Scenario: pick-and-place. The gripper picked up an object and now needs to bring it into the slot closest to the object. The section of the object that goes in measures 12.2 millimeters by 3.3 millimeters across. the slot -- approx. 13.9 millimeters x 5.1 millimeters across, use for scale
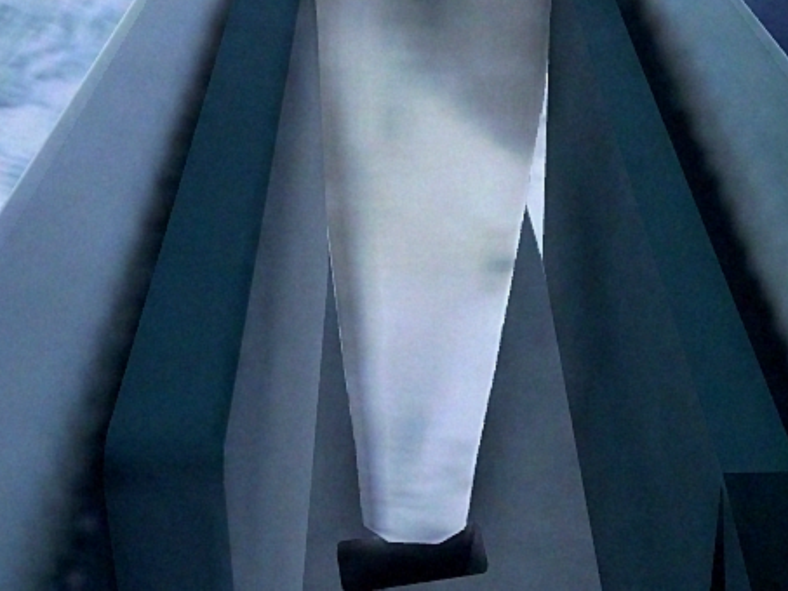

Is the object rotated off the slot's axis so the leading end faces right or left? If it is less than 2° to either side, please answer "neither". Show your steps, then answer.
Leading end at [414, 530]
50 mm back along its center line: [423, 212]
If it were straight, that would be at [464, 223]
The difference has a component of 42.4 px left
At about 15.12 px/mm, that's 42.4 / 15.12 = 2.8 mm
Its rear end leans asin(2.8 / 50) = 3° that way, so its leading end points right
Answer: right

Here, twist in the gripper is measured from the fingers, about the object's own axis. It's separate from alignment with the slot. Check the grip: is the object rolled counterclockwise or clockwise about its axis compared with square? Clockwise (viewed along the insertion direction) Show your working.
Across its leading end, its midline runs from [374, 529] to [454, 531]
Square in the fingers, that would run from [374, 530] to [453, 530]
So it's rolled about 2° clockwise
Answer: clockwise

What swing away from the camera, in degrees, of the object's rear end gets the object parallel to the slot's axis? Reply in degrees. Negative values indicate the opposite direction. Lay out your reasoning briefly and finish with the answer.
If it were straight, the object would be seen about 23° from end-on
It's seen about 24° from end-on
Its rear end leans 24 - 23 = 1° away from the camera, so its leading end points toward the camera
Answer: -1

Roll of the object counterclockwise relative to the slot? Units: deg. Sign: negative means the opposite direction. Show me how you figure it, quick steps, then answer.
Across its leading end, its midline runs from [374, 529] to [454, 531]
Matched to the slot, that would run from [374, 537] to [453, 523]
So it's rolled about 12° clockwise
Answer: -12

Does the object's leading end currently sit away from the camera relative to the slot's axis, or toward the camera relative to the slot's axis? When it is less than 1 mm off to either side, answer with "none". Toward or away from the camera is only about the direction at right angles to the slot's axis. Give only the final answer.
away

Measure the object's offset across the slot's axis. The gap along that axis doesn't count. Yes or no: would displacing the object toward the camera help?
Yes
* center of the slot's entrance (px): [412, 557]
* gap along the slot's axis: 2.3 mm
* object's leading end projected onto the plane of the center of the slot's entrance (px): [412, 540]
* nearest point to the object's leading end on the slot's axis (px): [413, 547]
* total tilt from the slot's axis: 3°
